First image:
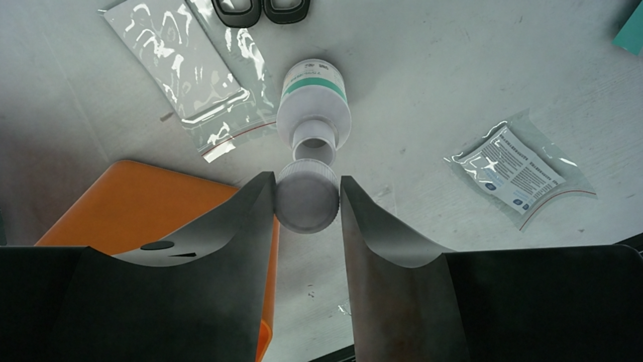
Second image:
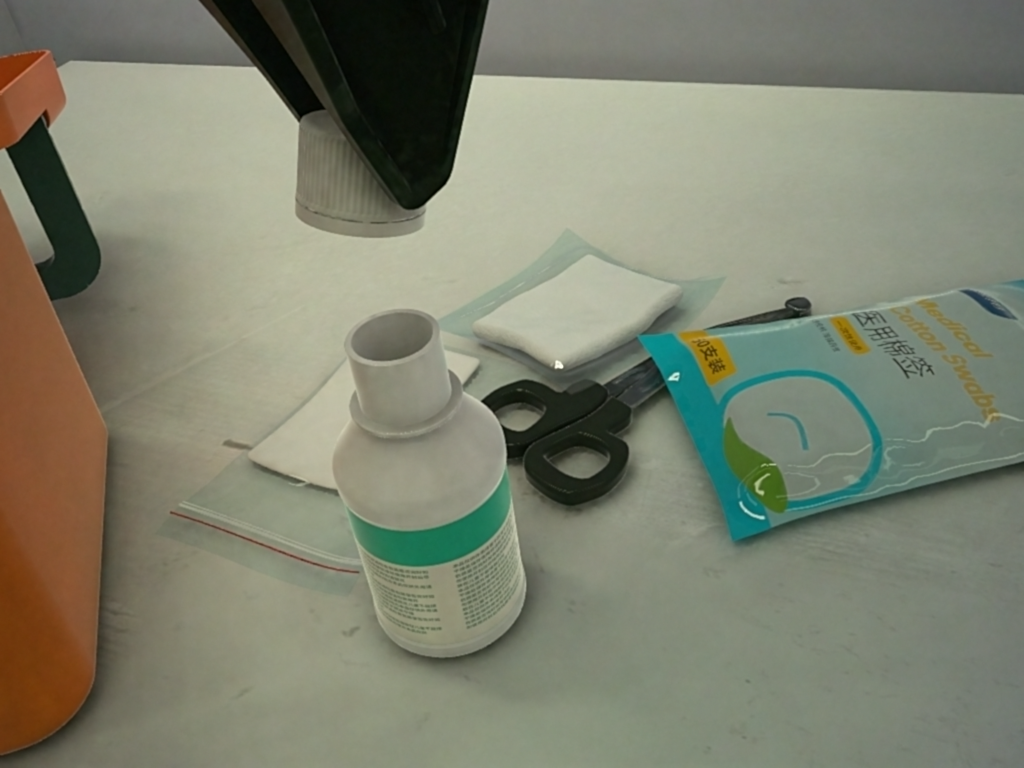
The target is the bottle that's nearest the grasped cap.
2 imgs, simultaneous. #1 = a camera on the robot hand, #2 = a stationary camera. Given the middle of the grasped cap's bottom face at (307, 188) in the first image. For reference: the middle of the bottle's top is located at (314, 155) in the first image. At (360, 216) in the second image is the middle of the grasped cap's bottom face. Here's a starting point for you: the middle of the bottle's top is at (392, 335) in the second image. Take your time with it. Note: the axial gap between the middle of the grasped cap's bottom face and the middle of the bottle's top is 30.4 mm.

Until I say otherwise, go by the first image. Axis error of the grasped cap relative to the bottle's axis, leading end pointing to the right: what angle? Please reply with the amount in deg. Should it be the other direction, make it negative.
1
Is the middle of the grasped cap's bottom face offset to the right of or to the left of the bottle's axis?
left
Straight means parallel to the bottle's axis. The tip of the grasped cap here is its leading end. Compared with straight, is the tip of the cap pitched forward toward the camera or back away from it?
The tip is pitched back away from the camera.
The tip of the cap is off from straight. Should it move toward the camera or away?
toward
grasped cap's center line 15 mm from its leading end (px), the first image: (306, 199)
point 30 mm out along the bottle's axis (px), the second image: (366, 223)
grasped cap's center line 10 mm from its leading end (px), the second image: (363, 171)
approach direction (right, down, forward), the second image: [0.11, 0.78, 0.62]
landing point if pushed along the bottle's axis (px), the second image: (387, 329)
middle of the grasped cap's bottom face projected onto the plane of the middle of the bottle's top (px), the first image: (308, 154)
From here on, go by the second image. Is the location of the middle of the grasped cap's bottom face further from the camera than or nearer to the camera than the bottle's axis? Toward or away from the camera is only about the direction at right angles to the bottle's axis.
further
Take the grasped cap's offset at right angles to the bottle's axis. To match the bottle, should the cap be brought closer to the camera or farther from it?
Closer
